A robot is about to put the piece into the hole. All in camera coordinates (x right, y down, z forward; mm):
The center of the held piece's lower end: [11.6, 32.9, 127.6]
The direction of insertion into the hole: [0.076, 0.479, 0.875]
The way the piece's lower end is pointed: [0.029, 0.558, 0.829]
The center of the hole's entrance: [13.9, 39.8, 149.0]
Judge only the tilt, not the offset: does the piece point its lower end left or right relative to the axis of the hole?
Left
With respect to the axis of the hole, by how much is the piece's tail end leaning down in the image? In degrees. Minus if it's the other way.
-5
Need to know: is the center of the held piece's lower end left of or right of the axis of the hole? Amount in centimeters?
Left, 0.1 cm
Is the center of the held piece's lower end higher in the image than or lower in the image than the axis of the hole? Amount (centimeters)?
Lower, 0.4 cm
